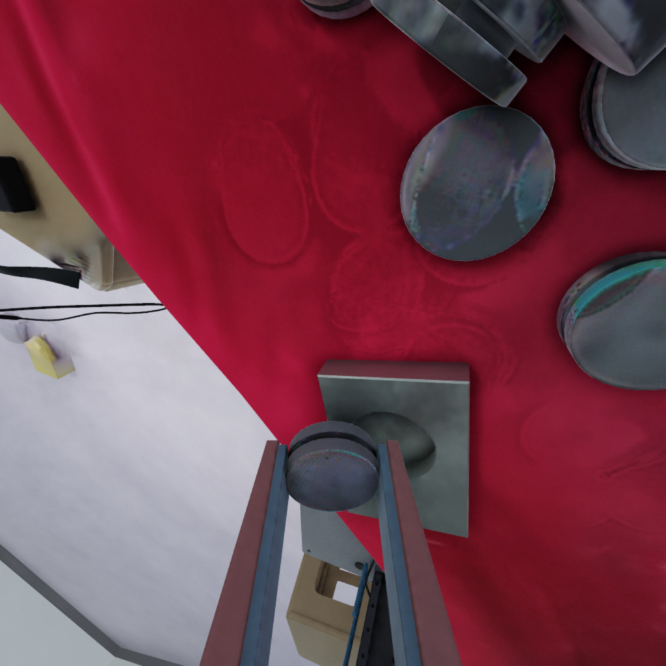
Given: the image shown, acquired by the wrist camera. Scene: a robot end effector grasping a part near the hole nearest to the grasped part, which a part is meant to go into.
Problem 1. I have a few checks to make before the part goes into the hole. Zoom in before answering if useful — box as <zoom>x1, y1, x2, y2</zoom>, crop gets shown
<zoom>180, 280, 440, 540</zoom>
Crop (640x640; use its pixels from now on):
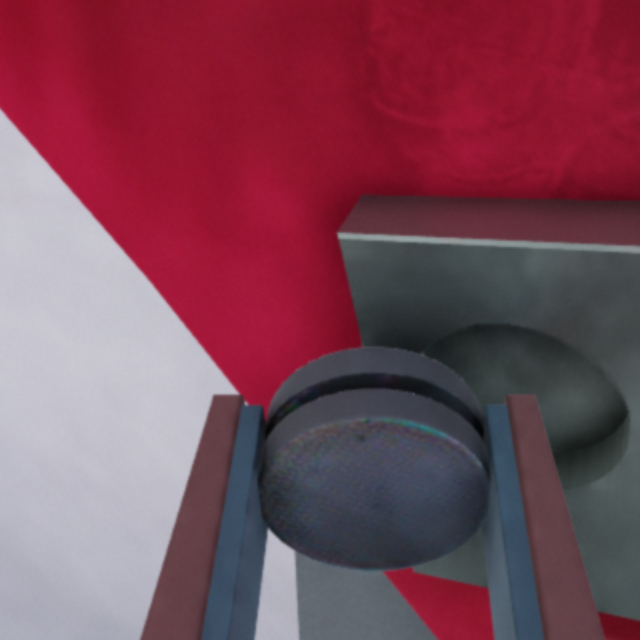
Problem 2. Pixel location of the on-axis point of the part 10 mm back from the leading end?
[374, 483]
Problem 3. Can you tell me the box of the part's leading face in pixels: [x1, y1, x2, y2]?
[266, 345, 481, 494]
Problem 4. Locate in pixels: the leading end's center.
[374, 425]
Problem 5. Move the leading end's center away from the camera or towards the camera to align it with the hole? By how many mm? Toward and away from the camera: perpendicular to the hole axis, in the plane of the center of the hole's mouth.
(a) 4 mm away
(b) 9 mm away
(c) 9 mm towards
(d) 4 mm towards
d
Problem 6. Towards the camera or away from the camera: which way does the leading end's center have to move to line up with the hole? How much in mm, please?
Towards, 4 mm
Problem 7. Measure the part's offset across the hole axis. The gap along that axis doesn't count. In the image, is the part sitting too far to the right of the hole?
No
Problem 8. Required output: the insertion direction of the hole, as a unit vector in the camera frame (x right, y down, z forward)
[0.33, -0.44, 0.84]
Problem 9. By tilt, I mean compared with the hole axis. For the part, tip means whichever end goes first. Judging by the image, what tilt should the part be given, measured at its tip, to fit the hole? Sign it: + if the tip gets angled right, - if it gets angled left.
19°
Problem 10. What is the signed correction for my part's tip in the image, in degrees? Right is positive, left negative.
19°
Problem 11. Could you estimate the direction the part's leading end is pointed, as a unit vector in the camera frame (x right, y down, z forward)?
[0.01, -0.48, 0.88]
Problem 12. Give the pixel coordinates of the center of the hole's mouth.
[515, 411]
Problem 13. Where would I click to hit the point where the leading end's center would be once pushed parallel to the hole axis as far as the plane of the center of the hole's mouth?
[393, 380]
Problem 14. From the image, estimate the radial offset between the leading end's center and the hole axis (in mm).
20 mm
